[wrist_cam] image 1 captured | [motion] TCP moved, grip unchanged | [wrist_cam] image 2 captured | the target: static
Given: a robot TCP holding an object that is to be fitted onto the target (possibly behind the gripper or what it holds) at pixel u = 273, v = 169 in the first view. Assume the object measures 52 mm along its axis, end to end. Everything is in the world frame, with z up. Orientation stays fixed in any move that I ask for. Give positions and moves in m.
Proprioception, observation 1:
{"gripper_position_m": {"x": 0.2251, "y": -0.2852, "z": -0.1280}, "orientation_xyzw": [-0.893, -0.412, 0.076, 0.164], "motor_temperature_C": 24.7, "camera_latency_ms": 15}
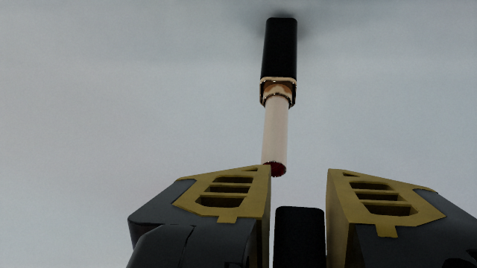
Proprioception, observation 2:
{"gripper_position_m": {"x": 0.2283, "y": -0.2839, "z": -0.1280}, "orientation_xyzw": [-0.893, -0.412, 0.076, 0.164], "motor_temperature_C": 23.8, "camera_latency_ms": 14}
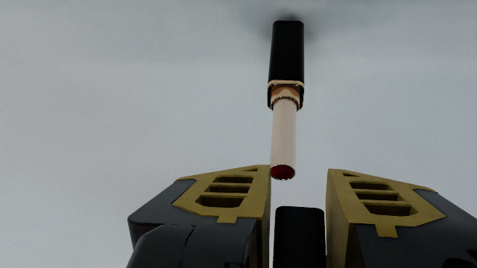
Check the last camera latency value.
14 ms
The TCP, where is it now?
{"x": 0.2283, "y": -0.2839, "z": -0.1280}
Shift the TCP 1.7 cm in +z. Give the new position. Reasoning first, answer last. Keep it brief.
Now at {"x": 0.2283, "y": -0.2839, "z": -0.1280}
Move by {"x": 0.0000, "y": 0.0000, "z": 0.0170}
x: 0.2283 + 0.0000 = 0.2283
y: -0.2839 + 0.0000 = -0.2839
z: -0.1280 + 0.0170 = -0.1110
Final answer: {"x": 0.2283, "y": -0.2839, "z": -0.1110}
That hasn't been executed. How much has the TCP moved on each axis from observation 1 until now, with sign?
{"x": 0.0032, "y": 0.0013, "z": 0.0000}
